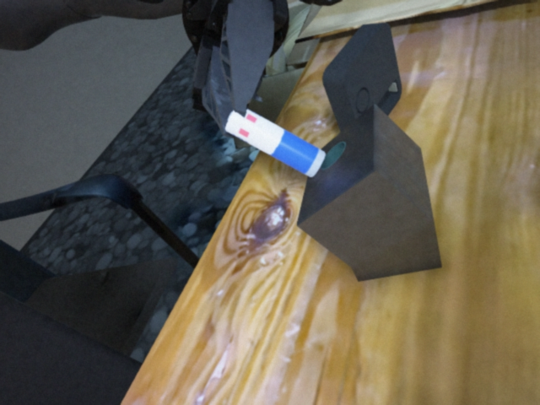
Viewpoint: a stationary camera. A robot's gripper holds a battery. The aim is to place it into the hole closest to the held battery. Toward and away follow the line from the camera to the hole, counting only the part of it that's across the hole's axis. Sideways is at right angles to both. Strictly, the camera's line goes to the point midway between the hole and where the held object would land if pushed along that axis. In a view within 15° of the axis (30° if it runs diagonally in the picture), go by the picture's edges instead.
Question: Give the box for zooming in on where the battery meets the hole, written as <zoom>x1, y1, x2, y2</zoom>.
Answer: <zoom>220, 80, 400, 260</zoom>
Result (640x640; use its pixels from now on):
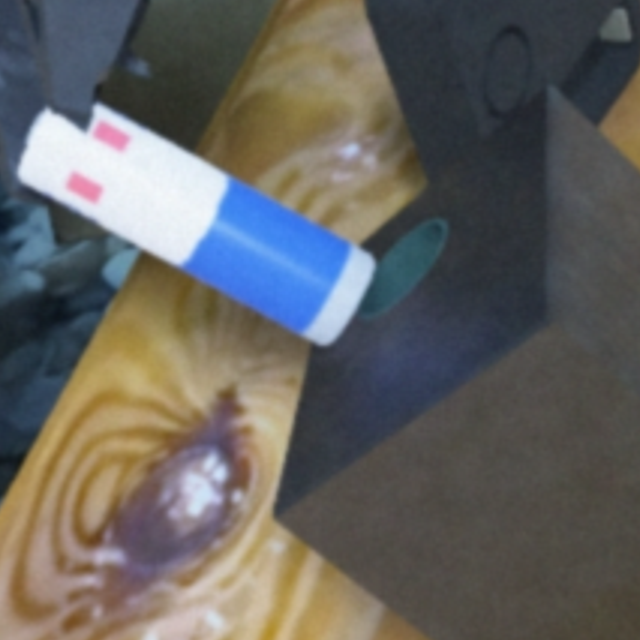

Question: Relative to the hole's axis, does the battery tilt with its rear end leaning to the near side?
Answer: No

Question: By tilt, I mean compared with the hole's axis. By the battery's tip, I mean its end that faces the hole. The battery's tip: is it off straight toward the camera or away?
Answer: Toward, by 9°.

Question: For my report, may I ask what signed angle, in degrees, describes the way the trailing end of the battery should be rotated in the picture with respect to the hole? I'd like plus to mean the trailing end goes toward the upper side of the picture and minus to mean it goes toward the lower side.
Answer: +11°

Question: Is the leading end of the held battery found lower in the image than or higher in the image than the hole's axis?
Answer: Lower
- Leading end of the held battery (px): [351, 303]
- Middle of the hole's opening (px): [400, 268]
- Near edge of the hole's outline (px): [416, 281]
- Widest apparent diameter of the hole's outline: 117 px
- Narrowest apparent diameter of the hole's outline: 38 px
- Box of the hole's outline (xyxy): [359, 223, 443, 314]
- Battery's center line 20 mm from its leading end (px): [226, 234]
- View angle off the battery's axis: 81°
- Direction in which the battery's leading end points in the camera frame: [0.88, 0.47, 0.09]
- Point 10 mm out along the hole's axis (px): [348, 223]
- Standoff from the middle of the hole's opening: 2.2 mm
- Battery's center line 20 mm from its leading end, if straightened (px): [244, 213]
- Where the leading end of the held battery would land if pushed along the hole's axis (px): [362, 313]
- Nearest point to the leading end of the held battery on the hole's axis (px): [389, 259]
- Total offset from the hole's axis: 8.0 mm
